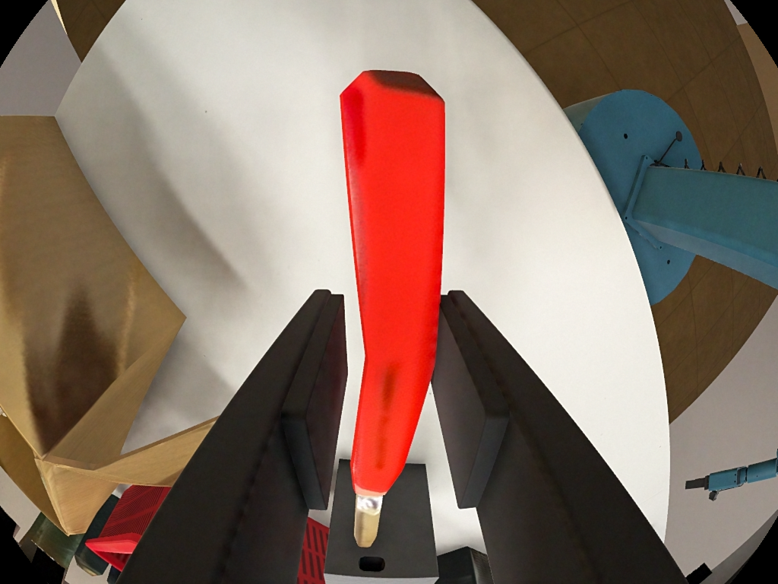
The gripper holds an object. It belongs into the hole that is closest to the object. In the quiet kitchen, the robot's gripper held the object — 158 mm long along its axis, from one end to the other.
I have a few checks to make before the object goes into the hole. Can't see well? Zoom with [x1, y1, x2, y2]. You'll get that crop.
[300, 484, 400, 584]
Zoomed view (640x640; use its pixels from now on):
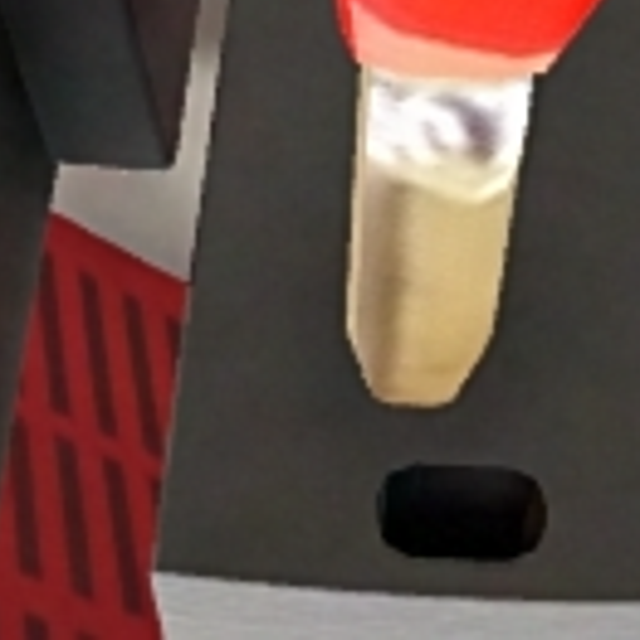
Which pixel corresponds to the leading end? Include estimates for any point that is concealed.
[413, 381]
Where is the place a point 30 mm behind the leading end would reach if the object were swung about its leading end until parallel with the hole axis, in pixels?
[436, 185]
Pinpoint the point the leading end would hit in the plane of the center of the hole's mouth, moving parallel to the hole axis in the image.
[403, 462]
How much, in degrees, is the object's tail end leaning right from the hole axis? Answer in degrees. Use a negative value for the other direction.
-1.3
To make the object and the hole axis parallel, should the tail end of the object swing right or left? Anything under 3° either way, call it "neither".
neither
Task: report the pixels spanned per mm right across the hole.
14.2
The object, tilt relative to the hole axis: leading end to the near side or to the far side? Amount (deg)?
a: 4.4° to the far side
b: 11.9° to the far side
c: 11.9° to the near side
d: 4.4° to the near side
d
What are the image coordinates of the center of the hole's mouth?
[461, 512]
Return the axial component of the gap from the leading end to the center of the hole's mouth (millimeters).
17 mm
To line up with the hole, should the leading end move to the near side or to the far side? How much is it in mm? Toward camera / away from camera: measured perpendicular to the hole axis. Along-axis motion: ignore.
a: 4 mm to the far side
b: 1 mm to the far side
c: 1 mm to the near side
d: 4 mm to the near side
d
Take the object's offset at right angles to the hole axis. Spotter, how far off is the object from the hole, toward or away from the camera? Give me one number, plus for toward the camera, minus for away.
-4 mm
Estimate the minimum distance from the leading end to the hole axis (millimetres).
6 mm
